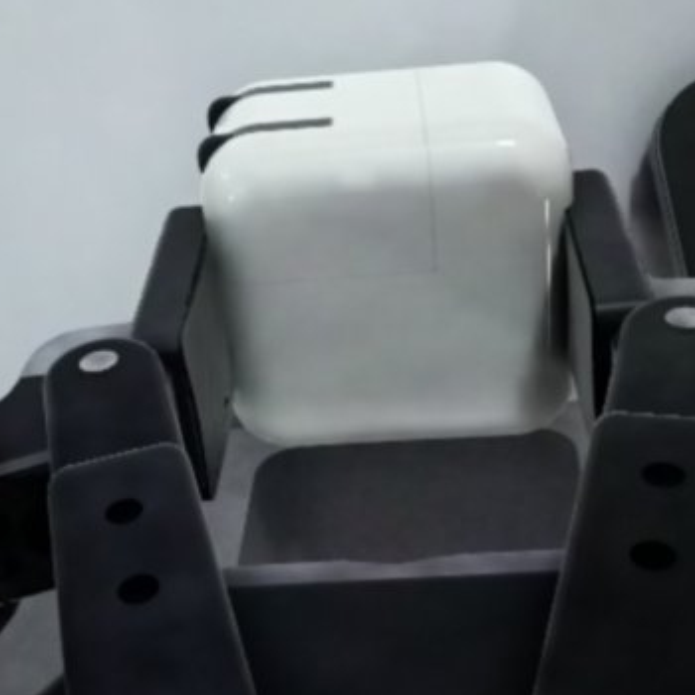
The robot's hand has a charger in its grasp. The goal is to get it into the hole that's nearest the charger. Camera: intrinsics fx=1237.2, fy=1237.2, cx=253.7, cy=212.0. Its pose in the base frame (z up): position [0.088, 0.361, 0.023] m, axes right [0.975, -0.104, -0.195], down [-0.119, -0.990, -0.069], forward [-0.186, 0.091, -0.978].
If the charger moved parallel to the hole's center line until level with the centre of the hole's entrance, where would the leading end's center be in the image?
[412, 463]
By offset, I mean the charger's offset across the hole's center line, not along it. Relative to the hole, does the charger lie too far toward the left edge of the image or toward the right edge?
It lies too far toward the right edge.
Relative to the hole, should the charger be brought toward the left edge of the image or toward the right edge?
It should be brought toward the left edge.
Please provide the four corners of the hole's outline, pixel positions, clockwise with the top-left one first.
[259, 450], [573, 425], [599, 573], [231, 594]
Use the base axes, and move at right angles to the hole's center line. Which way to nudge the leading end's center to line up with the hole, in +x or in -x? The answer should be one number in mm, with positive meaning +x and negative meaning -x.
-0.1
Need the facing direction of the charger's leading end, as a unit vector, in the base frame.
[-0.08, -0.85, -0.52]
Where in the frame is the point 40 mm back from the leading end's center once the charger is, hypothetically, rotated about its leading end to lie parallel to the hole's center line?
[357, 137]
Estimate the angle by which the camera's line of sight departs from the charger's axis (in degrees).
55°
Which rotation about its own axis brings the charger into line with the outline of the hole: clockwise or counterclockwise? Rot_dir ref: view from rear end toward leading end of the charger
Clockwise
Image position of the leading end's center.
[400, 394]
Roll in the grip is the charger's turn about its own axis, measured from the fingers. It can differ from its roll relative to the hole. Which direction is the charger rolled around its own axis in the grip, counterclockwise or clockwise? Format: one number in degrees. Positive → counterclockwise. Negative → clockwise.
1
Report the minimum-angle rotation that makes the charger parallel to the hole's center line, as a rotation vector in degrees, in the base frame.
[-1, -2, 4]
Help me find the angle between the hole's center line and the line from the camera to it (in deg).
51°
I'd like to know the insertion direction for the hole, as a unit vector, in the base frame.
[0.00, -0.86, -0.51]
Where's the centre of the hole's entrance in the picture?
[411, 505]
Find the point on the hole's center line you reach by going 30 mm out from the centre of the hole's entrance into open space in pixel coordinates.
[380, 322]
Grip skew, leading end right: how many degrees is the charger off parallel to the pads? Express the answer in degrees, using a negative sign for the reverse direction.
-1
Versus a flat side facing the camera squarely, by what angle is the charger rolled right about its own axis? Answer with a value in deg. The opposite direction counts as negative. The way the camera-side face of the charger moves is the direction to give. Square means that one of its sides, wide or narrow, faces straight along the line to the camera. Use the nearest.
0
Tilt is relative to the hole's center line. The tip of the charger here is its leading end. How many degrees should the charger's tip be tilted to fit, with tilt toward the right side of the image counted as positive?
4°
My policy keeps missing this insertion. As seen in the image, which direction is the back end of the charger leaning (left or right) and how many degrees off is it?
Right, 4 degrees
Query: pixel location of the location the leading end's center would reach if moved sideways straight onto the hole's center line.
[398, 433]
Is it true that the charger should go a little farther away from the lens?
No
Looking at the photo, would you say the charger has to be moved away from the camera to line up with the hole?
No
